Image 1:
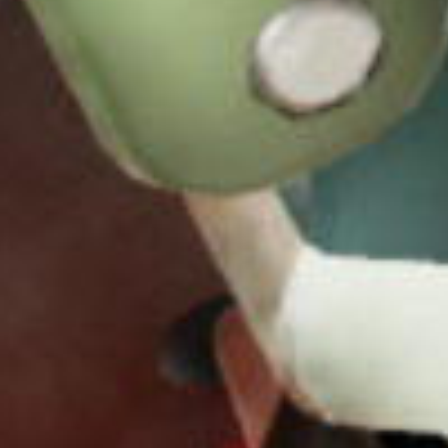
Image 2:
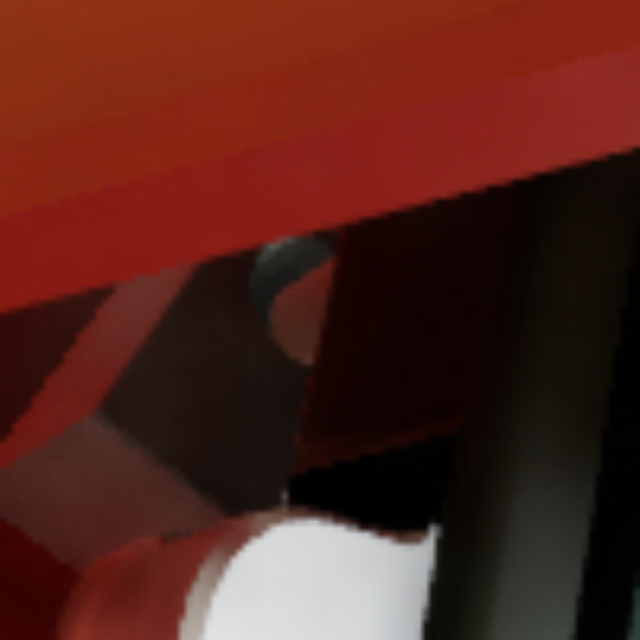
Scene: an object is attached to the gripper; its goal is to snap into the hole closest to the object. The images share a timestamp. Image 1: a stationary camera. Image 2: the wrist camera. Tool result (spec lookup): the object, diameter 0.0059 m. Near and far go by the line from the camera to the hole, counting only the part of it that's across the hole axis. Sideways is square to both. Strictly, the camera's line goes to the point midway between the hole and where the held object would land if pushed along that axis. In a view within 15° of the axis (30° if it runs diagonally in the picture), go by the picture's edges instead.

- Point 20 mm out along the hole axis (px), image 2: [425, 211]
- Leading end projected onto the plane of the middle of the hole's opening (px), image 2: [284, 337]
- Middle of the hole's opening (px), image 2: [300, 288]
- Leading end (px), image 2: [296, 330]
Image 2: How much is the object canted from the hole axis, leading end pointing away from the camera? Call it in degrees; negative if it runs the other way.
-11
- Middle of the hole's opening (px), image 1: [213, 341]
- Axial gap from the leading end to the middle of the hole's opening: 2.2 mm
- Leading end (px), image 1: [250, 315]
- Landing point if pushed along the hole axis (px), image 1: [235, 293]
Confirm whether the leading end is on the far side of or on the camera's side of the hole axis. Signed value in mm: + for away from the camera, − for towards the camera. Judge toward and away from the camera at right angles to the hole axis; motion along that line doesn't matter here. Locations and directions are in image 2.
-3.1
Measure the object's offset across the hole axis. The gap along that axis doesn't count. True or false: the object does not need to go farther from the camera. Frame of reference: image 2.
False
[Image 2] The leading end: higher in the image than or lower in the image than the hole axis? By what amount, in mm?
Lower, 2.5 mm
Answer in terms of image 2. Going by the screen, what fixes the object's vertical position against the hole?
Bring it higher
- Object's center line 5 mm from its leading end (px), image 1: [273, 372]
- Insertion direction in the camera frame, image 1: [-0.49, -0.71, 0.51]
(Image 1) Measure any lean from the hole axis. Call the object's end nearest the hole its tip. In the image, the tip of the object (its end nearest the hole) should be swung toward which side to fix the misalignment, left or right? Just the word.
left
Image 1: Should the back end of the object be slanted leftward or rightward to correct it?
It should be slanted rightward.
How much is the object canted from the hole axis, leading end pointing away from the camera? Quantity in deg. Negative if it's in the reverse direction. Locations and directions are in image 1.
-1
